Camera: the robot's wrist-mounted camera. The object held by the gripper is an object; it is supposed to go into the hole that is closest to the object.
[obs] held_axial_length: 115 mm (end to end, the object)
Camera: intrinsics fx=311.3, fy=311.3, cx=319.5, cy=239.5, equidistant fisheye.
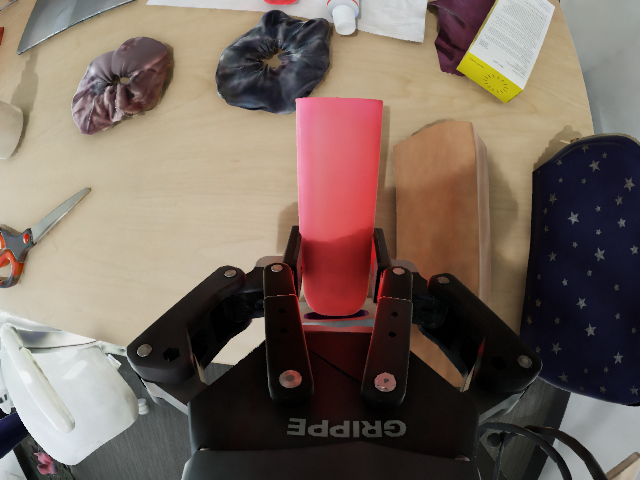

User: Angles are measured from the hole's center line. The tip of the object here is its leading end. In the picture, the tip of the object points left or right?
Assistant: left
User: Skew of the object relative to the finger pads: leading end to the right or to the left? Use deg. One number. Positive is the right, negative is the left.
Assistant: 1
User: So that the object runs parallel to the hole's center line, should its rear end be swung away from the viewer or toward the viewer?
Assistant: away
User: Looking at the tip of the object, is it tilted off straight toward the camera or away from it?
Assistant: Away
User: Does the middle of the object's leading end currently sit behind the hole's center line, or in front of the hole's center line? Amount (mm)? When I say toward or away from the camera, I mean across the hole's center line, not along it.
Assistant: Can't tell exactly from this view: somewhere between 9.0 mm in front and 1.0 mm behind. A closer look or another angle would help.
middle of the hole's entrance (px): (336, 314)
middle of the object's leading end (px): (335, 311)
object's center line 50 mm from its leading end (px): (338, 229)
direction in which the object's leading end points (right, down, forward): [-0.01, 0.94, 0.34]
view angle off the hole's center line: 75 degrees
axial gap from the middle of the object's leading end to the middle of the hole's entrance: 3.6 mm
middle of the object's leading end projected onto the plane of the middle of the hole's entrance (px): (336, 317)
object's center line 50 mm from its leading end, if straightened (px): (331, 225)
